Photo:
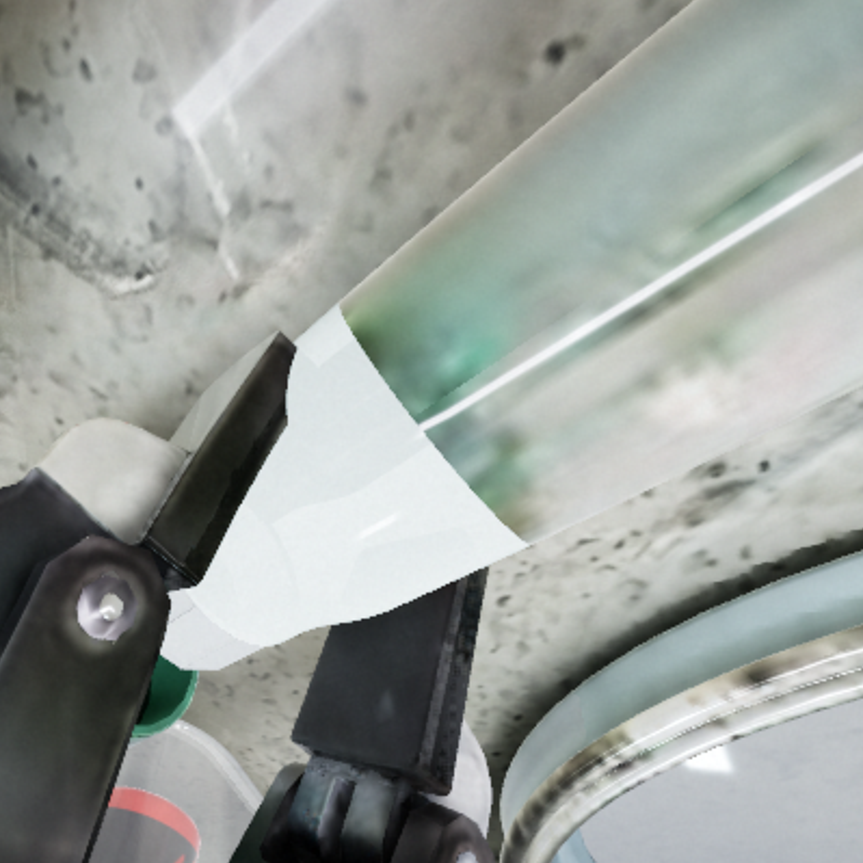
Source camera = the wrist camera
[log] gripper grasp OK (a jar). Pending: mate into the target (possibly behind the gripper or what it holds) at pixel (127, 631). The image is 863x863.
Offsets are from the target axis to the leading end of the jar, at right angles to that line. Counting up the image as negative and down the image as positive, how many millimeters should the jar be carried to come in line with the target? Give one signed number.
+2 mm
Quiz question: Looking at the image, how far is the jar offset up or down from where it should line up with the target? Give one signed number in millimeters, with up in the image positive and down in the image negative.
+2 mm
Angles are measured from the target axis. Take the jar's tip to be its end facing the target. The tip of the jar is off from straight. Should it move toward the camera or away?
toward
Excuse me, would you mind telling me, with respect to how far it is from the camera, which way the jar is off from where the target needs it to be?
Too far from the camera
